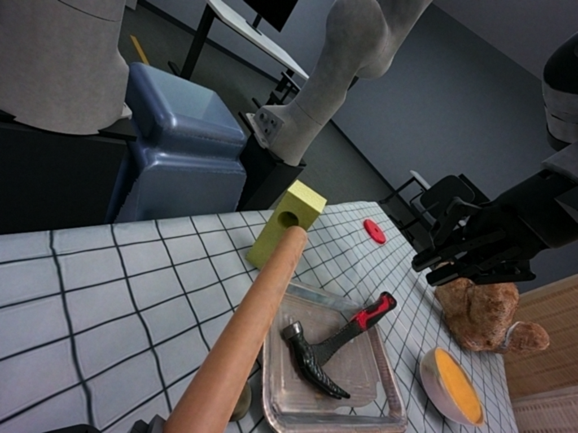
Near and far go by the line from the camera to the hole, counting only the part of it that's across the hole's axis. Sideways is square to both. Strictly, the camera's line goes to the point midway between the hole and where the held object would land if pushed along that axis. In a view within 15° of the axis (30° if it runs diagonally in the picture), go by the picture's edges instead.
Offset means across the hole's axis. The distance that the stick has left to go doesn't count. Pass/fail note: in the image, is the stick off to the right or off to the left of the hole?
Off to the right
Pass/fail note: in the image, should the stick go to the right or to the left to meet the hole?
To the left
